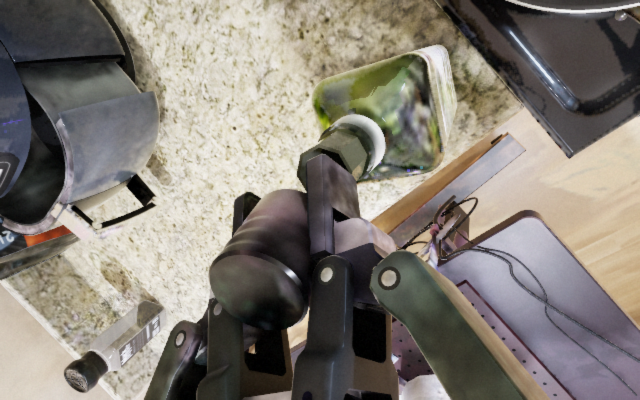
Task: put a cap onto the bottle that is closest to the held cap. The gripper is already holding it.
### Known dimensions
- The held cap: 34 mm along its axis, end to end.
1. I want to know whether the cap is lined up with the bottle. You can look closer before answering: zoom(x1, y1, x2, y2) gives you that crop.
zoom(190, 130, 400, 340)
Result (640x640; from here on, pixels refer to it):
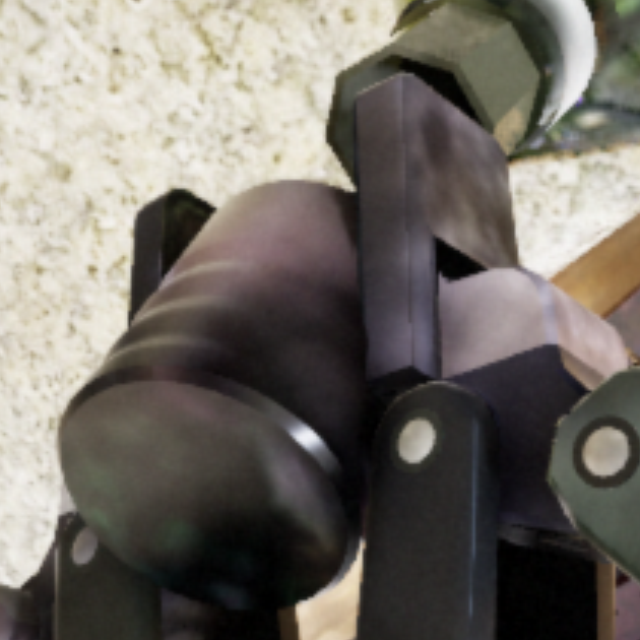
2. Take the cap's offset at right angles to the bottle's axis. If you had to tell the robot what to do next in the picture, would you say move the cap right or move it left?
I'd say move it left.
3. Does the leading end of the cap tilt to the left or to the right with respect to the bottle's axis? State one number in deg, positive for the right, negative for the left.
-5
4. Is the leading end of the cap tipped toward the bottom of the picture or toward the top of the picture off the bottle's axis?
Up
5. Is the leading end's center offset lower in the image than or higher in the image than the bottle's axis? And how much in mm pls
8.8 mm lower
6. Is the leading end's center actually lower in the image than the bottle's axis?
Yes
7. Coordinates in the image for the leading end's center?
[319, 294]
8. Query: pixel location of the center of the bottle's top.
[407, 132]
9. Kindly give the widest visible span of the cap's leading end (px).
263
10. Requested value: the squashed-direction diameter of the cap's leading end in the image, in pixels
201
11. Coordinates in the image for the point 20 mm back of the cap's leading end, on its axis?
[257, 404]
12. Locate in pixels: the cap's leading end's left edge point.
[197, 279]
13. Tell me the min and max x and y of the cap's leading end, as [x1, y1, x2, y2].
[196, 179, 447, 396]
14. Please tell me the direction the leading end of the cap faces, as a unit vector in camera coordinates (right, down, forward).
[0.27, -0.51, 0.82]
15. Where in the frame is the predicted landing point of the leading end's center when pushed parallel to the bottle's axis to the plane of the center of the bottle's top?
[415, 191]
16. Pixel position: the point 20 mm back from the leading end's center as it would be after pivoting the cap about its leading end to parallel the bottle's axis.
[240, 378]
